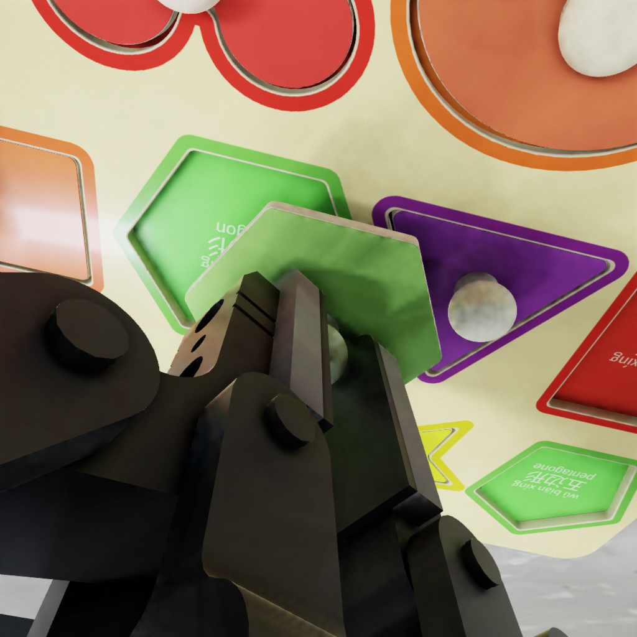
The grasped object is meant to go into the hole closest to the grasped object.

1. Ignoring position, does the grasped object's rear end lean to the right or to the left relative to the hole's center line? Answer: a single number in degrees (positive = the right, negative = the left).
-1
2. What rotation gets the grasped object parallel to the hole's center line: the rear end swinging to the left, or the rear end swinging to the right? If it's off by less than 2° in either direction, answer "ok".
ok
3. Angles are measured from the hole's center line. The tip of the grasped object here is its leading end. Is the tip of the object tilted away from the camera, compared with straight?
Yes
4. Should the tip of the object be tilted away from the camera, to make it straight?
No
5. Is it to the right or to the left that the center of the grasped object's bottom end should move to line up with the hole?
left
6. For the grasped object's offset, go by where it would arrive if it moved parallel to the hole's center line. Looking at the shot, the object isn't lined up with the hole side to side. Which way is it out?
Right
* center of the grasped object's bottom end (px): [316, 319]
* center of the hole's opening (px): [245, 263]
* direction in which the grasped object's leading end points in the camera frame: [0.09, -0.57, 0.81]
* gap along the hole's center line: 14.8 mm
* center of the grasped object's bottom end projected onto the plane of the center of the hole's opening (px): [323, 276]
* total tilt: 4°
